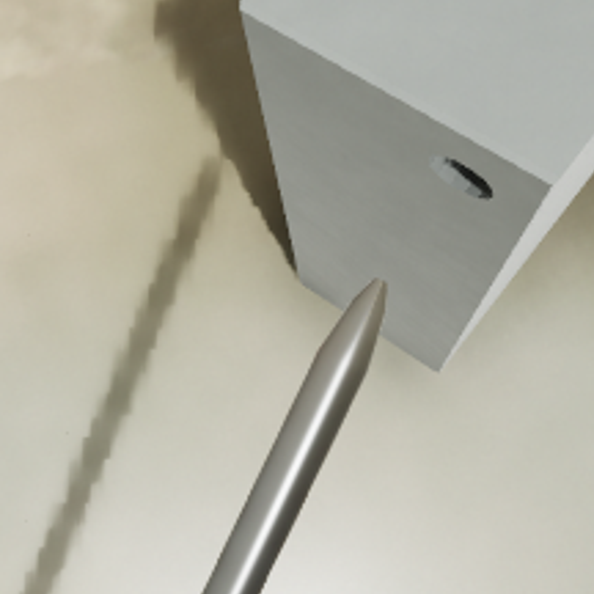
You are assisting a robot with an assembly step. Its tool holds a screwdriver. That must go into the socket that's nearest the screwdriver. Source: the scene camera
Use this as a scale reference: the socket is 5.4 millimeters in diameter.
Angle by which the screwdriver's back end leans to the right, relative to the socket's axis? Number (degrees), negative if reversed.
11
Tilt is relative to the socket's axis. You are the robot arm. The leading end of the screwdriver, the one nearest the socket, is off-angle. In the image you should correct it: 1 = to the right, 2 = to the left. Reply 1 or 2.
1
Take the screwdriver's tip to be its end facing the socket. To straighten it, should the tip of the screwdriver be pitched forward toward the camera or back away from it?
The tip should be pitched back away from the camera.
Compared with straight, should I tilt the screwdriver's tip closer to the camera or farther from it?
Farther from the camera.
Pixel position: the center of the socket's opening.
x=460, y=177
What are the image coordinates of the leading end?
x=381, y=280
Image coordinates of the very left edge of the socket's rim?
x=428, y=157
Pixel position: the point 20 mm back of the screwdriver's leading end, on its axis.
x=266, y=518
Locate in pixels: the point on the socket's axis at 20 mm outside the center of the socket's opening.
x=294, y=396
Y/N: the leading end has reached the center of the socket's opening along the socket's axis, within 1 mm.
no
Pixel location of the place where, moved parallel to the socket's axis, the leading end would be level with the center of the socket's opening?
x=459, y=176
